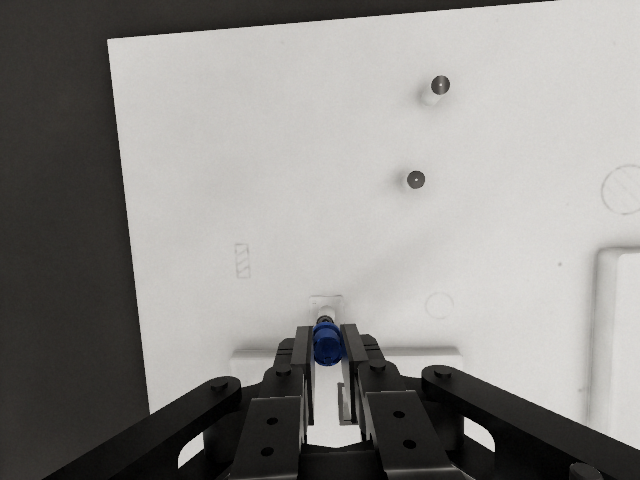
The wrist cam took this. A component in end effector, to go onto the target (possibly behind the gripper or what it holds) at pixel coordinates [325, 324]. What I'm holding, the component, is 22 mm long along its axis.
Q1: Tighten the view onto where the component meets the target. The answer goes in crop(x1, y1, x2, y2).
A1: crop(270, 280, 370, 380)
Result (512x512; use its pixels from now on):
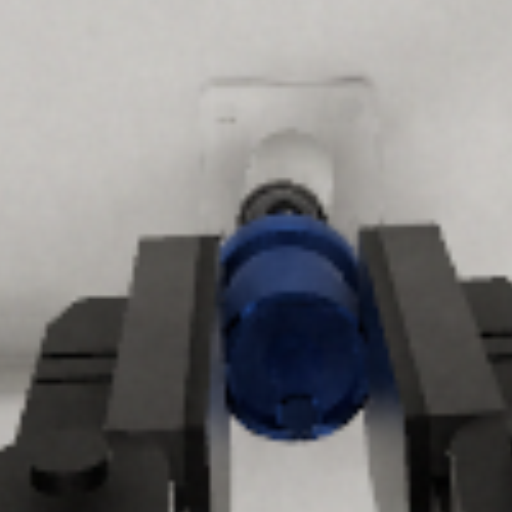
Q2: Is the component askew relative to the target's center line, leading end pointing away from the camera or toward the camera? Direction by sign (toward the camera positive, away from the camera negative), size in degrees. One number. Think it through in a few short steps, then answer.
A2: Leading end at [286, 286]
20 mm back along its center line: [294, 400]
If it were straight, that would be at [273, 388]
The difference has a component of 9.0 px away from the camera
At about 12.0 px/mm, that's 9.0 / 12.0 = 0.8 mm
Its tail end leans asin(0.8 / 20) = 2° that way, so its leading end points toward the camera
So: 2
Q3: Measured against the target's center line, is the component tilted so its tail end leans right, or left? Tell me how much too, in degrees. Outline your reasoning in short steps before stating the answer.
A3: Leading end at [286, 286]
20 mm back along its center line: [294, 400]
If it were straight, that would be at [273, 388]
The difference has a component of 23.3 px right
At about 12.7 px/mm, that's 23.3 / 12.7 = 1.8 mm
Its tail end leans asin(1.8 / 20) = 5° that way, so its leading end points left
So: Right, 5°
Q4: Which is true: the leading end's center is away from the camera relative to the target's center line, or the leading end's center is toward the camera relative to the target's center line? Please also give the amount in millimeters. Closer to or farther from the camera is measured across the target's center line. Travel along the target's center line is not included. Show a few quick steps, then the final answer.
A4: Leading end at [286, 286], target at [282, 227]
Gap along the axis ≈ 1.6 mm
Pushed straight on, it lands at [287, 279]
Its miss has a component of 51.0 px away from the camera
Scale that way ≈ 10.52 px/mm
Offset = 51.0 / 10.52 = 4.8 mm
So: Away, 4.8 mm
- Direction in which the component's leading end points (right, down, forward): [-0.02, -0.17, 0.98]
